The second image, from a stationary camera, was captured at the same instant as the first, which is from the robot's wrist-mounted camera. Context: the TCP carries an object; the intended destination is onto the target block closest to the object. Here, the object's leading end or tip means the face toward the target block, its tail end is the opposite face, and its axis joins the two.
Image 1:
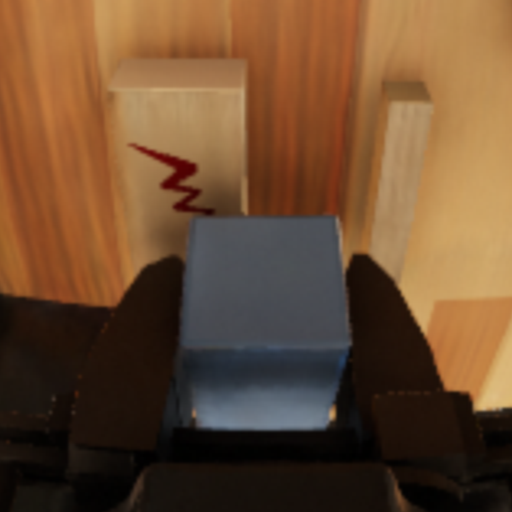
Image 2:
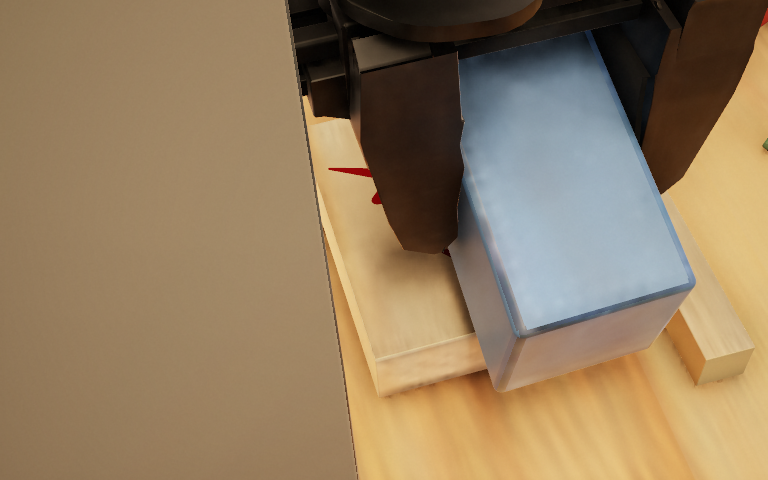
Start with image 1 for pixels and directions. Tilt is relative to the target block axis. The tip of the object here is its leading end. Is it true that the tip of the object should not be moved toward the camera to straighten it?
Yes
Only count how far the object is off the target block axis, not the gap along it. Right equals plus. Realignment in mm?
-19.4 mm
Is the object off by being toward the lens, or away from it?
Away from the lens, 14.0 mm.
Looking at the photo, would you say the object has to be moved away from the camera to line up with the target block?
No
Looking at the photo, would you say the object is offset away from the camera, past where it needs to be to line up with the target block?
Yes
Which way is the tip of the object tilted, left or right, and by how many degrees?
Left, 2 degrees
